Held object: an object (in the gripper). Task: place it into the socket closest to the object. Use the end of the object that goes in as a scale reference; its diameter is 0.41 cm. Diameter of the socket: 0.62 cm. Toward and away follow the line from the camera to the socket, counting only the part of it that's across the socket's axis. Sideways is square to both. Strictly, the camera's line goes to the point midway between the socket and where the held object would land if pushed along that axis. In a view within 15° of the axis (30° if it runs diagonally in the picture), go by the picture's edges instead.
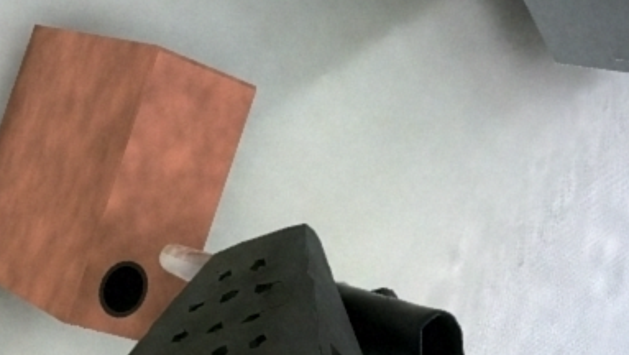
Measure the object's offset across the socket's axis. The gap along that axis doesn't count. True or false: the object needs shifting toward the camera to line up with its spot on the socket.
False

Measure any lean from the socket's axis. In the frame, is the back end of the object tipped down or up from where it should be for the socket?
up

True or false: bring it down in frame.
True

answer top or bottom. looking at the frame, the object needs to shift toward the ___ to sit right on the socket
bottom
